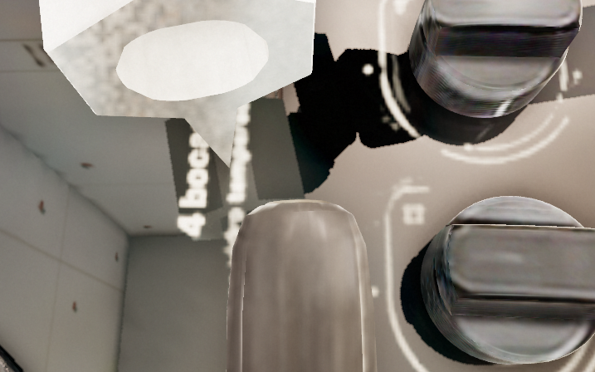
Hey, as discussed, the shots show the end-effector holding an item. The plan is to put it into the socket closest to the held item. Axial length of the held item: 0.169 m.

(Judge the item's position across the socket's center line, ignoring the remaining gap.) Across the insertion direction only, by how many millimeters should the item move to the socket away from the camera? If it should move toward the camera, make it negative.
-4.6 mm

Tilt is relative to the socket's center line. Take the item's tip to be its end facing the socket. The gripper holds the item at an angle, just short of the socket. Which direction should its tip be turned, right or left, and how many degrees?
Left, 11 degrees

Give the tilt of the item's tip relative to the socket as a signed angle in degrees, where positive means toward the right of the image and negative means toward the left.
+11°

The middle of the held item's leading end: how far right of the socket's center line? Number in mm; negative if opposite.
13.9

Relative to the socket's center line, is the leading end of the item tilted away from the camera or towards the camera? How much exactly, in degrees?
towards, 8°

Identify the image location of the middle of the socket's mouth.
[194, 64]

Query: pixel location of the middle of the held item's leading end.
[298, 203]

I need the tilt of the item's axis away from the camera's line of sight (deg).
83°

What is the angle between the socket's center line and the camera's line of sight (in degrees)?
61°

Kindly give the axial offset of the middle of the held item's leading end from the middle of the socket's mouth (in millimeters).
29.4 mm

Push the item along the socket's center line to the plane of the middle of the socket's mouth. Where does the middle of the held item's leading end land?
[267, 63]

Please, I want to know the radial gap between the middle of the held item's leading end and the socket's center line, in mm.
14.6 mm
